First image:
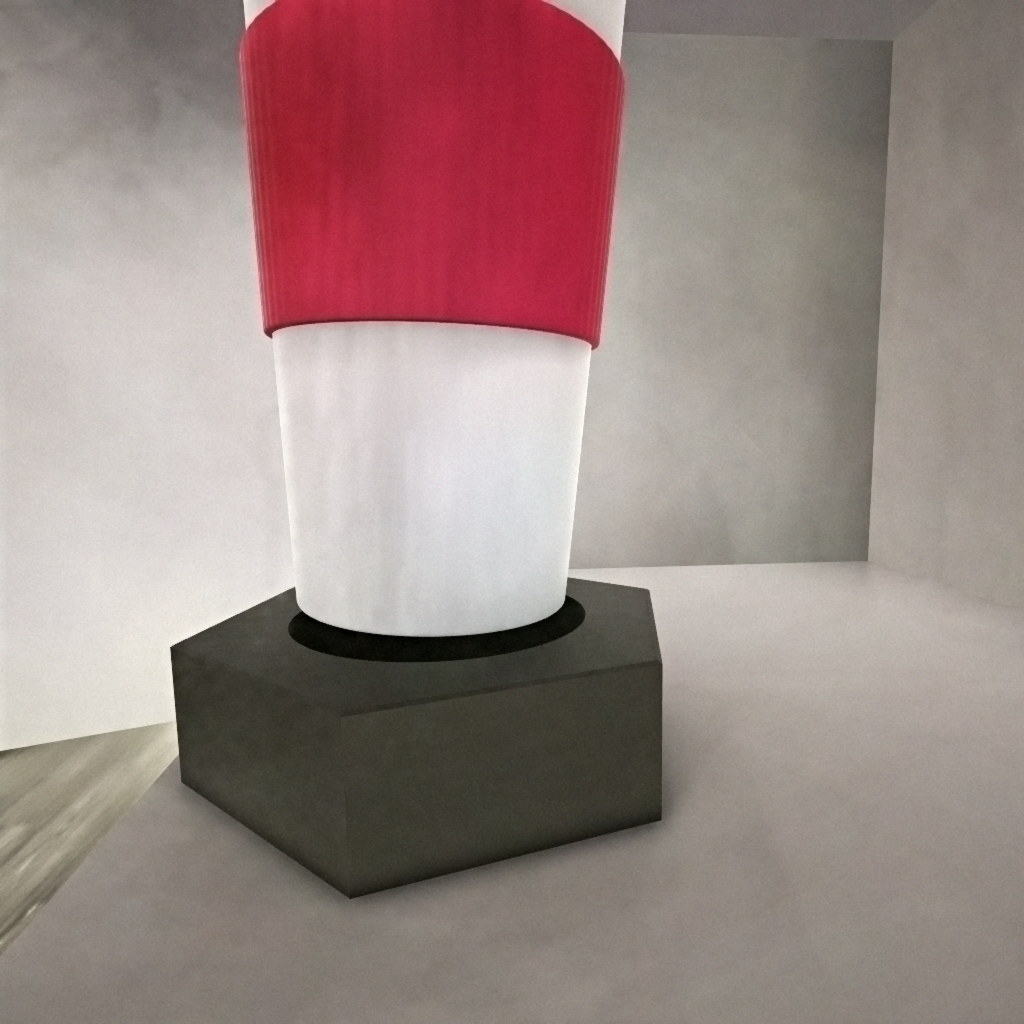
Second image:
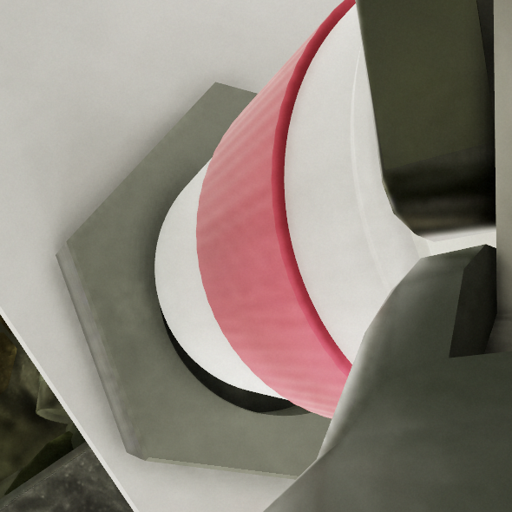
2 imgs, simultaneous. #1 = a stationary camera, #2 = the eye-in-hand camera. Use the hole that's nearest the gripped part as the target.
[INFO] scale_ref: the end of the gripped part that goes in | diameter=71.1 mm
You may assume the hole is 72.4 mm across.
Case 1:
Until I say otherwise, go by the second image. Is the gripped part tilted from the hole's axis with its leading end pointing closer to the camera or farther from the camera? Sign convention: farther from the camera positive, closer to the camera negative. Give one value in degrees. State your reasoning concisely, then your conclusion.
If it were straight, the gripped part would be seen about 18° from end-on
It's seen about 20° from end-on
Its back end leans 20 - 18 = 2° farther from the camera, so its leading end points closer to the camera
So: -2
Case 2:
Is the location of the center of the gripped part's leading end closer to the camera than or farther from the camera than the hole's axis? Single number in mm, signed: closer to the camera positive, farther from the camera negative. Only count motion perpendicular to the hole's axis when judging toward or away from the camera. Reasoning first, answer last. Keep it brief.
The second image: leading end at (275, 271), hole at (288, 285)
The first image: leading end at (434, 596), hole at (440, 612)
Let g be the gap along the axis, d the offset away from the second image's camera, and s the offset downward in the second image
s ≈ -5.0 mm
In the second image it looks -2.3 mm out along the axis: 0.31 g + 0.95 d + 0.03 s = -2.3
In the first image it looks 4.3 mm out along the axis: 0.97 g - 0.08 d - 0.25 s = 4.3
Solving: g = 2.9 mm, d = -3.2 mm
So: +3.2
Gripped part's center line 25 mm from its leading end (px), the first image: (434, 500)
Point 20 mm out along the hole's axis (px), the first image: (437, 533)
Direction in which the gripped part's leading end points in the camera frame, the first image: [-0.02, 0.99, 0.13]
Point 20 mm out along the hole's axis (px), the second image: (311, 279)
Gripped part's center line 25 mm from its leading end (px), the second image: (308, 260)
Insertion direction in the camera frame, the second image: [-0.40, 0.11, 0.91]
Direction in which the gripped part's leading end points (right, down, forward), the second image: [-0.44, 0.12, 0.89]
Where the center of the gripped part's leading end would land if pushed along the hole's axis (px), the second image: (272, 272)
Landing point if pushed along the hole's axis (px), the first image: (434, 607)
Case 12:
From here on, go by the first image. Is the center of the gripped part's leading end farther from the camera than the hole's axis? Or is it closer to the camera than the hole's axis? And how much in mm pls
5.7 mm farther
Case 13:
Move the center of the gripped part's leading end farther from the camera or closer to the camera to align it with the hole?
Closer
